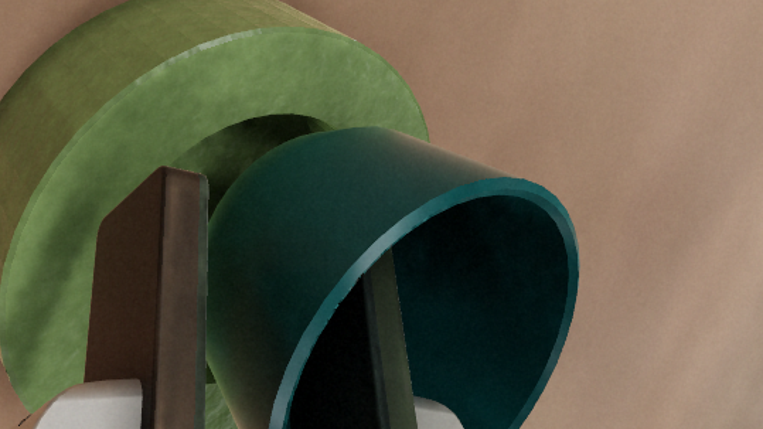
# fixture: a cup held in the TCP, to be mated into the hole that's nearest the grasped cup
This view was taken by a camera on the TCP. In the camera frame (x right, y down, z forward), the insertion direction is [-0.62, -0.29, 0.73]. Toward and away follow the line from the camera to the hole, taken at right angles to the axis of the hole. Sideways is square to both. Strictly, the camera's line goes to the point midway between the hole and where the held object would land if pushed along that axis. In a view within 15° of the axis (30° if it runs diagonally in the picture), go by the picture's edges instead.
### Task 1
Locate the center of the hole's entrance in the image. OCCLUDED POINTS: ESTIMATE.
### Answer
(254, 251)
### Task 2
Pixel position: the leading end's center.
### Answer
(301, 234)
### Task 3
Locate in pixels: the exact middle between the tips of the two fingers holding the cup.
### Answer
(249, 217)
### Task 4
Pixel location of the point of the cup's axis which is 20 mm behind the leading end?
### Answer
(359, 286)
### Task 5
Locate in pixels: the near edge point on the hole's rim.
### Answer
(164, 169)
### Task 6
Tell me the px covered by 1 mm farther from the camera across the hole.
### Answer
3.6
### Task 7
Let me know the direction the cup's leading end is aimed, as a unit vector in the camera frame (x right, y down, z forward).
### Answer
[-0.62, -0.29, 0.73]
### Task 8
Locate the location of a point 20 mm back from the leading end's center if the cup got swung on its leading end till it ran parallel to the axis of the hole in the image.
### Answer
(358, 285)
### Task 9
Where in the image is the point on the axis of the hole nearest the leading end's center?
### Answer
(271, 269)
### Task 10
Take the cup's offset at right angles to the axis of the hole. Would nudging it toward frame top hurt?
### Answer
Yes
